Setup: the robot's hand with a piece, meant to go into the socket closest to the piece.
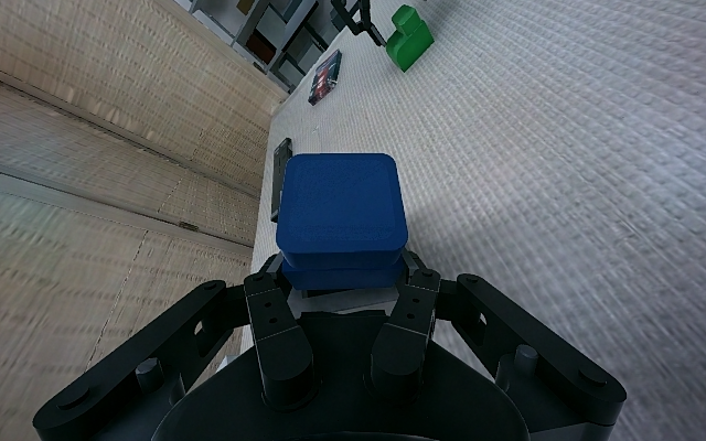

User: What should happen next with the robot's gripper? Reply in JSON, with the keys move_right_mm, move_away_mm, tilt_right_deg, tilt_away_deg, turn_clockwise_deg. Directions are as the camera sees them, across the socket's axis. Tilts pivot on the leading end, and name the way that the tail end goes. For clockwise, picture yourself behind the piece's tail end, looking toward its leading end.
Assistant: {"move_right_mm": -0.4, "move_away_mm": 0.9, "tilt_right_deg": 0, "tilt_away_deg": 10, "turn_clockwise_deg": -9}
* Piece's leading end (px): x=343, y=244
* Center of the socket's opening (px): x=343, y=249
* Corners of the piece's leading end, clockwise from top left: x=302, y=208, x=382, y=207, x=392, y=287, x=295, y=290
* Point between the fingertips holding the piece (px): x=343, y=259
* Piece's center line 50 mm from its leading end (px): x=342, y=205
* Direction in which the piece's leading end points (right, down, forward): [-0.02, 0.51, 0.86]
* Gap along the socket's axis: 7.8 mm
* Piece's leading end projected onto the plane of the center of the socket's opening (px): x=343, y=250
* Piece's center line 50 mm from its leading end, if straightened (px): x=342, y=193
